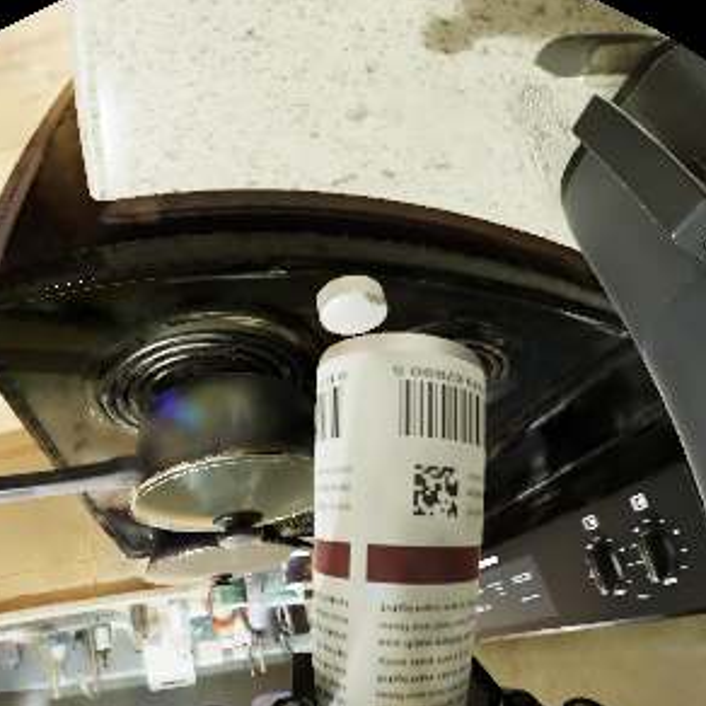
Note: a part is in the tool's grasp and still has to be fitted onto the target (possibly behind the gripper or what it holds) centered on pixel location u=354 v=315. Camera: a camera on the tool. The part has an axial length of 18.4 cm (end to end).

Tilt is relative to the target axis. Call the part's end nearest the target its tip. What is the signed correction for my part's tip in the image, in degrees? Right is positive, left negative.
-14.3°

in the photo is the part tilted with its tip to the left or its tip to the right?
right

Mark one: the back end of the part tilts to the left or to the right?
left

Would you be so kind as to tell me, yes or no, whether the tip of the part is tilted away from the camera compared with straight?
No

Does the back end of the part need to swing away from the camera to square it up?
No

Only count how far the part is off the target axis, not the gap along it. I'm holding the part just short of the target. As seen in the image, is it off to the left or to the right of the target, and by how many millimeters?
To the right, 11.2 mm

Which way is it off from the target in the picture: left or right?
Right

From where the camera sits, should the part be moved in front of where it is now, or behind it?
behind

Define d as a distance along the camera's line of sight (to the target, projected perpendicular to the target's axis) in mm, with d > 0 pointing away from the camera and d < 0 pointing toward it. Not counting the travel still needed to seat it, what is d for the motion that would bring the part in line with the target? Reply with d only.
13.5
